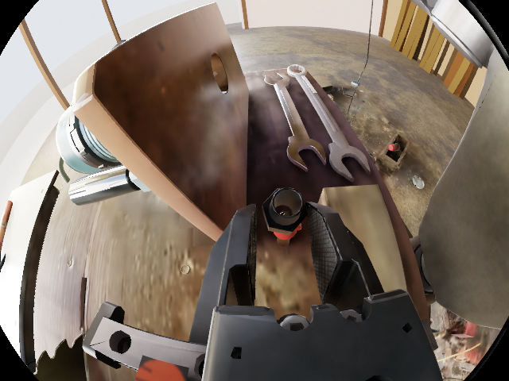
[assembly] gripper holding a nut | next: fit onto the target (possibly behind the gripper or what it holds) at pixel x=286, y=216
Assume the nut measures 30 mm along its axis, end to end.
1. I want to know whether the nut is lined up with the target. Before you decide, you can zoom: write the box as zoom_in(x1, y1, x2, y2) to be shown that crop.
zoom_in(220, 170, 320, 270)
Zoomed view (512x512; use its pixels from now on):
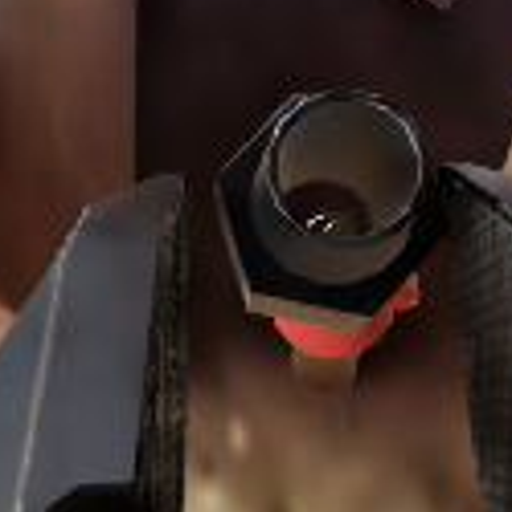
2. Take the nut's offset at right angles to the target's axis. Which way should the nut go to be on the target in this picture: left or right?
right
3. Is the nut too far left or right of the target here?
left
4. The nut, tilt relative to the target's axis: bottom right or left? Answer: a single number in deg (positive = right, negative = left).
-4
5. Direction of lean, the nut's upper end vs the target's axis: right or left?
Right
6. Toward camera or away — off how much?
4.8 mm toward the camera.
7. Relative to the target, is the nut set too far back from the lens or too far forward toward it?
Too far forward toward the lens, 4.8 mm.
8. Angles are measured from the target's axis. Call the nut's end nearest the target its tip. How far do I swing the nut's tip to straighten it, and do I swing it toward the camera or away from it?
14°, toward the camera
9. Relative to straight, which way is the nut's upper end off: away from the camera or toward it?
Its upper end is off toward the camera.
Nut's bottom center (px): (320, 233)
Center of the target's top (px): (339, 236)
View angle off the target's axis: 25 deg
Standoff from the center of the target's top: 10.3 mm
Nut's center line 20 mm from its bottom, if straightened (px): (326, 147)
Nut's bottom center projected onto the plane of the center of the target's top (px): (318, 268)
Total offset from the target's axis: 5.3 mm
